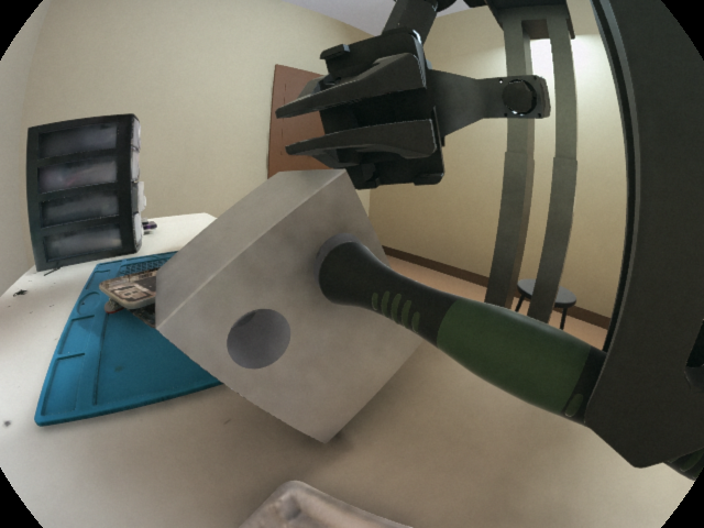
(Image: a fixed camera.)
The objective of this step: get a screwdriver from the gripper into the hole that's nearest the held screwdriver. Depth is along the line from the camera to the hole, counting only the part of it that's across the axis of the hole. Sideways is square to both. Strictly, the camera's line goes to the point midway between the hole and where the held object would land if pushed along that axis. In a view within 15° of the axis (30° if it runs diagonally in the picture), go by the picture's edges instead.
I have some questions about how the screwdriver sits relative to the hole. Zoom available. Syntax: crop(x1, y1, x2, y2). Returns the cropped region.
crop(150, 80, 520, 450)
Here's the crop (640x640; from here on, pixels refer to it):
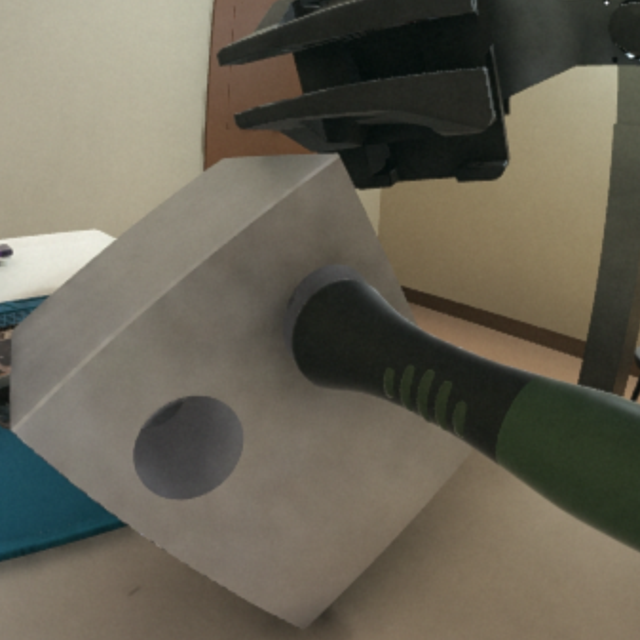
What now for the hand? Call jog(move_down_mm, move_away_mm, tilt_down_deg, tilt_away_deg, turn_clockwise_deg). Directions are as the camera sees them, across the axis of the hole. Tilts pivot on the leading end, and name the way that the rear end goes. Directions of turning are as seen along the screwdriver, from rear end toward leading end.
jog(-1.6, 2.5, 0, -1, 0)
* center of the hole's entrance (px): [331, 319]
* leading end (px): [331, 330]
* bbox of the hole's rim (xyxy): [282, 264, 373, 371]
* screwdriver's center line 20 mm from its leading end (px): [419, 372]
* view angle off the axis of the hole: 39°
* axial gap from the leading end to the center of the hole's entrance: 4.4 mm
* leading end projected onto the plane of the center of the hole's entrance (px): [316, 322]
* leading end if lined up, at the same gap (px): [346, 326]
